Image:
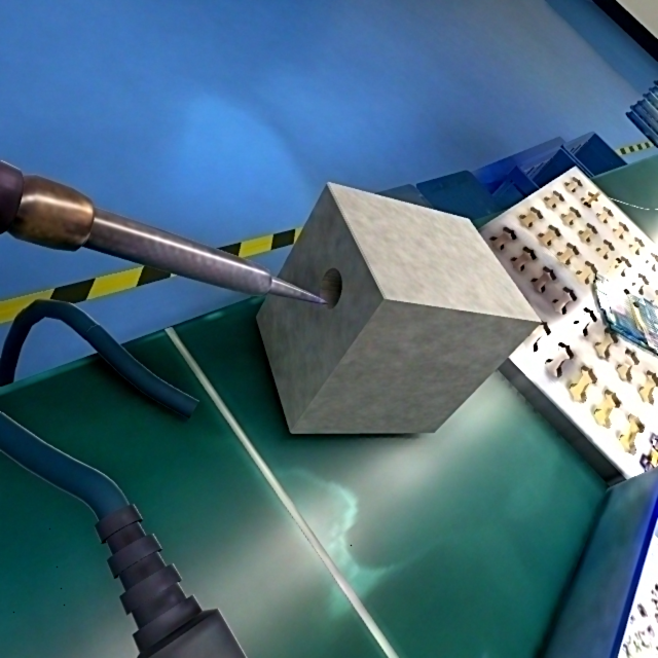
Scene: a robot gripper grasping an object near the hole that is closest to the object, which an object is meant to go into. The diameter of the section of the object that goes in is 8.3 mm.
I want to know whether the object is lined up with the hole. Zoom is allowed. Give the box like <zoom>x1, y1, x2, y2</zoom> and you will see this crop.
<zoom>230, 240, 380, 390</zoom>
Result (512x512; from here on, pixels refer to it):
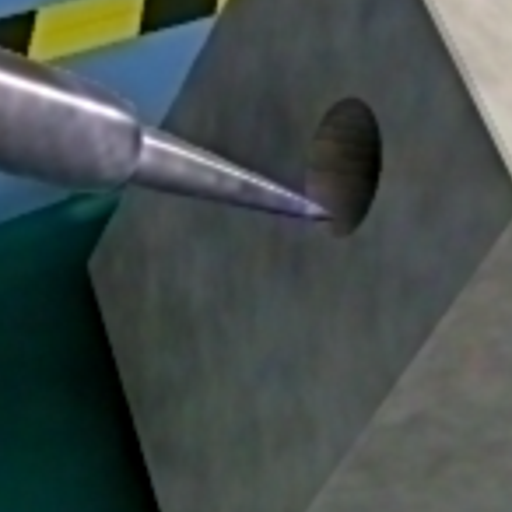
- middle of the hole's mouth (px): x=342, y=168
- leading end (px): x=331, y=217
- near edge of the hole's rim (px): x=380, y=172
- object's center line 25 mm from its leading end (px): x=77, y=135
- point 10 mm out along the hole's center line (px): x=234, y=152
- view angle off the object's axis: 50°
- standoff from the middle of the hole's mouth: 1.9 mm
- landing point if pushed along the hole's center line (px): x=351, y=219
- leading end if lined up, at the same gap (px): x=322, y=165
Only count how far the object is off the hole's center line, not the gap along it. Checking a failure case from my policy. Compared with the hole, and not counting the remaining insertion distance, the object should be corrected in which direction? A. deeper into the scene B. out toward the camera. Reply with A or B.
A
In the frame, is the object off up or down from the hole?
down
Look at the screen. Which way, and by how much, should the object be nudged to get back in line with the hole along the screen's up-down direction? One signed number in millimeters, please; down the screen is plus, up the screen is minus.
-4.0 mm
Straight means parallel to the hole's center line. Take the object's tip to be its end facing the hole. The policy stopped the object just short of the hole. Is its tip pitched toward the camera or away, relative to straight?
Its tip is pitched away from the camera.
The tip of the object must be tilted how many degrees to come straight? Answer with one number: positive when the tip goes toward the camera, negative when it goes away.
+10°
